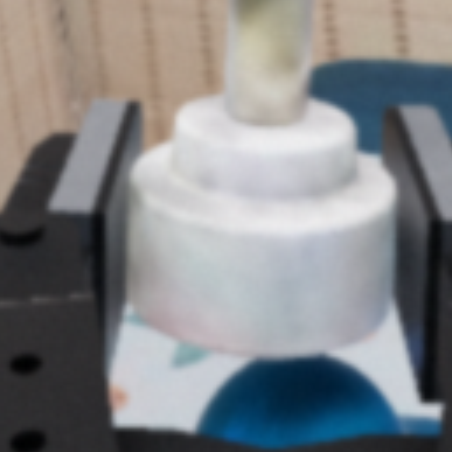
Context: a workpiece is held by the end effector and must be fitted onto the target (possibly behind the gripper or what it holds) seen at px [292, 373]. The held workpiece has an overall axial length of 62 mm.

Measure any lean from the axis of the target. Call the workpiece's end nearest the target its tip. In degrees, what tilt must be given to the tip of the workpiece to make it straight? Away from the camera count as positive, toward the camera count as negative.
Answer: +7°
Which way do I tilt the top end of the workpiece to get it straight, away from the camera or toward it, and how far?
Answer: Toward the camera, 7 degrees
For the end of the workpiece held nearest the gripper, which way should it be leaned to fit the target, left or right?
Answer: left
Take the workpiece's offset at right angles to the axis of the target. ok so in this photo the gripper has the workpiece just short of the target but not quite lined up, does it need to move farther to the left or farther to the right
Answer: farther to the right
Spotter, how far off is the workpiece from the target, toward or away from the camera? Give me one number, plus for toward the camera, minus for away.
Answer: -6 mm
